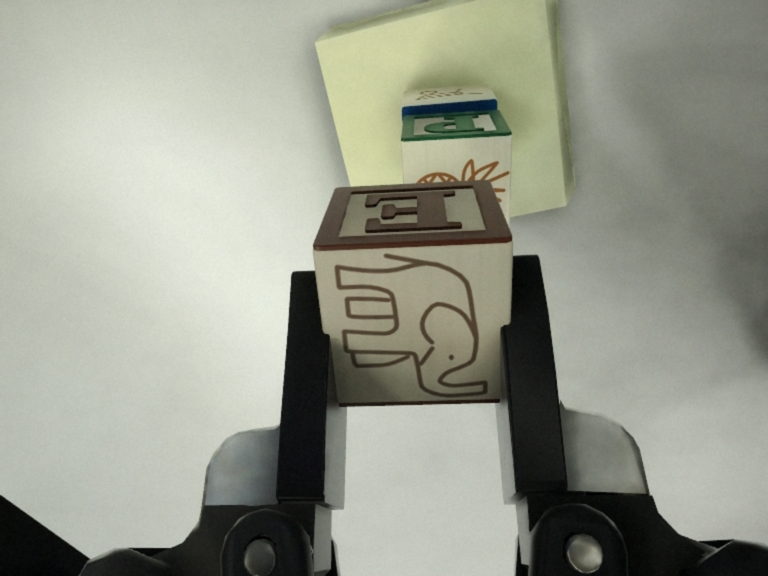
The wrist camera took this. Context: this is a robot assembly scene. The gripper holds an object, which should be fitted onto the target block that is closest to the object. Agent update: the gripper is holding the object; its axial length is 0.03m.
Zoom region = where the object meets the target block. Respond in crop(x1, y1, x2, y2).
crop(190, 0, 560, 370)
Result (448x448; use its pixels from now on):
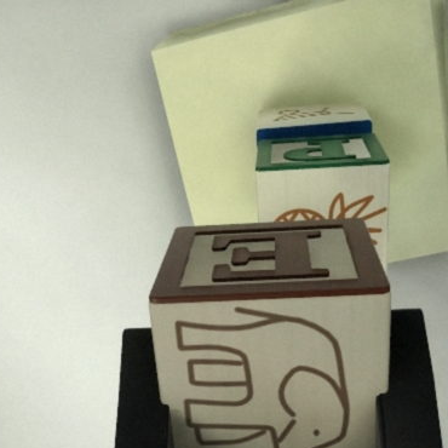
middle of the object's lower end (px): x=272, y=308
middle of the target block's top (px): x=323, y=229
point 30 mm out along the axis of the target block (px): x=331, y=279
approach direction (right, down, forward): [0.05, -0.47, 0.88]
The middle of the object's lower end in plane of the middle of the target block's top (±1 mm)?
no
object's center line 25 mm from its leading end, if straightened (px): x=271, y=385
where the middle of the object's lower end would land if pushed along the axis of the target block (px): x=274, y=216
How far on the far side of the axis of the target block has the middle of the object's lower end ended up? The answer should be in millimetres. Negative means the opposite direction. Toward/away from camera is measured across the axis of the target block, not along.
-4.1
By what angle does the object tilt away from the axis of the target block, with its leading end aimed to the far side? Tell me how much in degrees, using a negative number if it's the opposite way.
1
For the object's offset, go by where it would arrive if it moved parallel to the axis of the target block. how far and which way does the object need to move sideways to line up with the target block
10.8 mm right
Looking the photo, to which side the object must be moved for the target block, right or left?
Right
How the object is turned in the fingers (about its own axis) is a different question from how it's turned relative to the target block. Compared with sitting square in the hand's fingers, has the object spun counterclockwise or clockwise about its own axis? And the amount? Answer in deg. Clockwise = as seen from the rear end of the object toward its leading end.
clockwise, 1°
